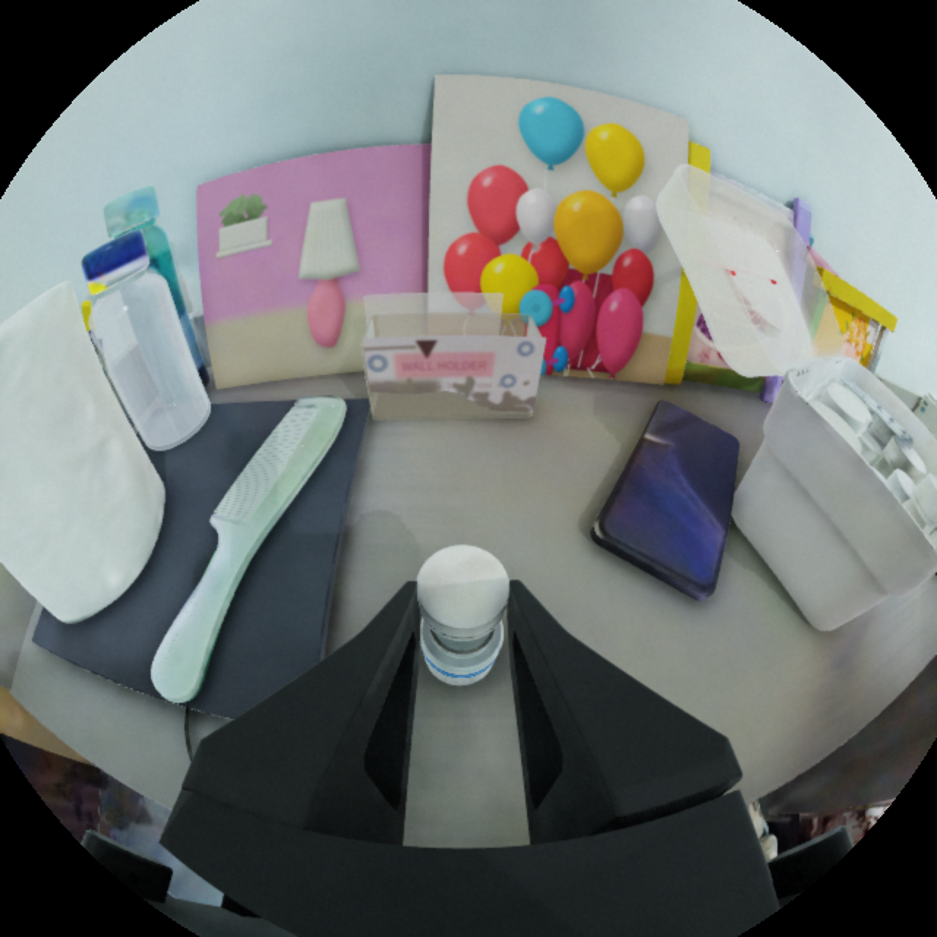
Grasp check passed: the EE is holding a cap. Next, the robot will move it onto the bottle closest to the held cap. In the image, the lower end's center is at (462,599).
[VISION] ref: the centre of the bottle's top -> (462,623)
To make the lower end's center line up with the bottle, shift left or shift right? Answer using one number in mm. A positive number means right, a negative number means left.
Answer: 0.6

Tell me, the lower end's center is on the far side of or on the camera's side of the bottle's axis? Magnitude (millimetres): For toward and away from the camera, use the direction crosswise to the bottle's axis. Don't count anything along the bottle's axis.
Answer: Far side, 5.7 mm

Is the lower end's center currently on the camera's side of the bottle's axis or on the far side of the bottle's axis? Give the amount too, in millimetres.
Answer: Far side, 5.7 mm

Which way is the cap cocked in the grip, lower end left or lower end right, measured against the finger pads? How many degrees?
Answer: Left, 2°

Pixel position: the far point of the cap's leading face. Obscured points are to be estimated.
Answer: (464,561)

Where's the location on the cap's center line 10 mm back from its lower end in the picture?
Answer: (462,587)

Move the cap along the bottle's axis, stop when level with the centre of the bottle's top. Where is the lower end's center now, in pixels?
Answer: (461,607)

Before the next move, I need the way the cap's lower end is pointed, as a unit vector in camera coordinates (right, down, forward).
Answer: [-0.04, 0.66, 0.75]
